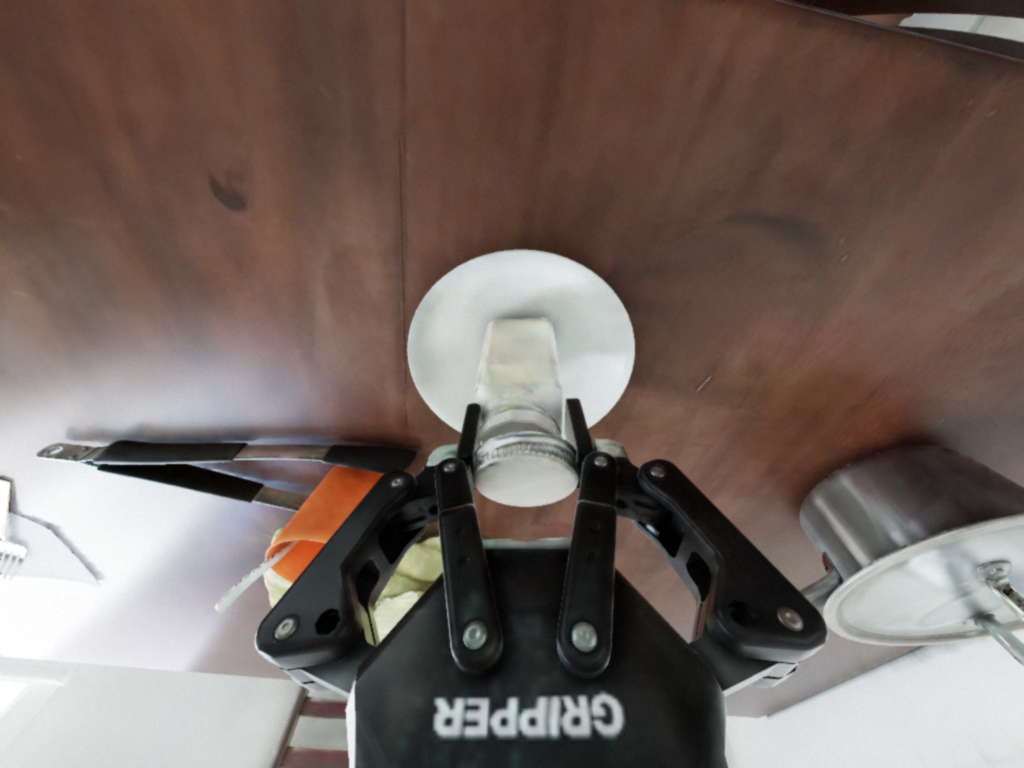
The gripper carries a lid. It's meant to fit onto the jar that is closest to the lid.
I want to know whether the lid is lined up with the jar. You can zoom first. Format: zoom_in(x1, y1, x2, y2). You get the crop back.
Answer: zoom_in(440, 360, 620, 540)
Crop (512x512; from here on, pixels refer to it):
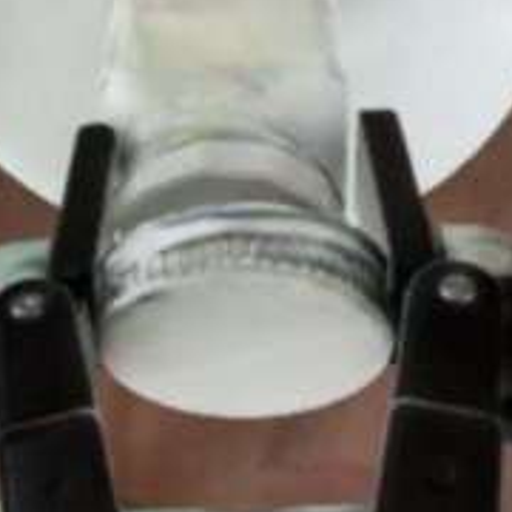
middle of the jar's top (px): (225, 262)
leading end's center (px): (243, 290)
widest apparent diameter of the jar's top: 245 px
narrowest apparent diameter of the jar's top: 174 px
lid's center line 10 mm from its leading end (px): (244, 352)
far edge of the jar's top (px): (226, 343)
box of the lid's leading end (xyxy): [94, 198, 393, 364]
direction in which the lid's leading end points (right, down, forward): [0.02, -0.71, 0.71]
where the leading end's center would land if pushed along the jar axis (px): (243, 254)
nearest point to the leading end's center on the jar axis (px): (225, 297)

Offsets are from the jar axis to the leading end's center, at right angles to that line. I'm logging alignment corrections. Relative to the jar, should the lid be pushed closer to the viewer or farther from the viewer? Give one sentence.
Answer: It should be pushed farther from the viewer.

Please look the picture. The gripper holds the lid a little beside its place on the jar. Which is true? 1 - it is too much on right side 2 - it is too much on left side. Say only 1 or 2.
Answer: 1

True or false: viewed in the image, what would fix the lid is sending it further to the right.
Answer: False

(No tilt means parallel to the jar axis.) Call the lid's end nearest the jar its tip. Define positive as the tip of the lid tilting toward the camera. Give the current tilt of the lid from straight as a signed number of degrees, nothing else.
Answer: 11
